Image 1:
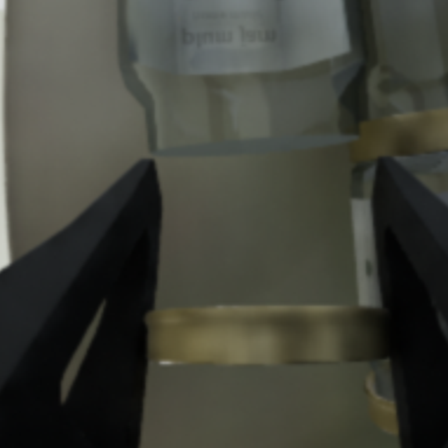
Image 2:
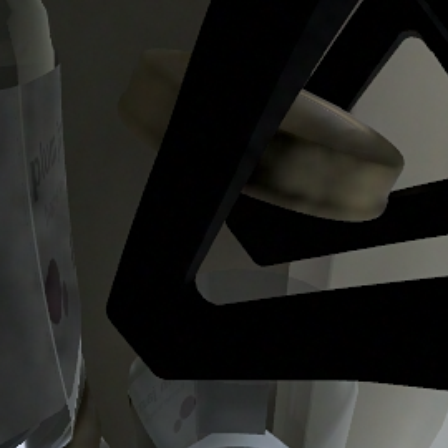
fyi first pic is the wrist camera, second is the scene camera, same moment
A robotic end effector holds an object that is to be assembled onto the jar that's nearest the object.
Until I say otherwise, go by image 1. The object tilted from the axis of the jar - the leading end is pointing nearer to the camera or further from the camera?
Further
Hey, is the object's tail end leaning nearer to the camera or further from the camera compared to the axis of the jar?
Nearer
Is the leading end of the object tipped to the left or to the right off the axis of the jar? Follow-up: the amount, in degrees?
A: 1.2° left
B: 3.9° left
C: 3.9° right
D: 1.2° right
C
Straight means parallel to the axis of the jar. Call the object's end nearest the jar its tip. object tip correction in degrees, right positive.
-3.9
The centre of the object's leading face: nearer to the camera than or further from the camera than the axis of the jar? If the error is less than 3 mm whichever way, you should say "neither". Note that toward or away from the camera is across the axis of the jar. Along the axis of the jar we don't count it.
neither
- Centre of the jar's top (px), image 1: x=254, y=147
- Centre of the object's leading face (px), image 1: x=267, y=317
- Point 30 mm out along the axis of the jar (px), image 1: x=266, y=298
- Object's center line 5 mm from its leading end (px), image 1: x=268, y=342
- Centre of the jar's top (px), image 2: x=246, y=317
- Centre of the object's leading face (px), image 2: x=255, y=146
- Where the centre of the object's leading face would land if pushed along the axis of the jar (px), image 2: x=244, y=316
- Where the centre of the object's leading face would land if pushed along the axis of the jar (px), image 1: x=254, y=148
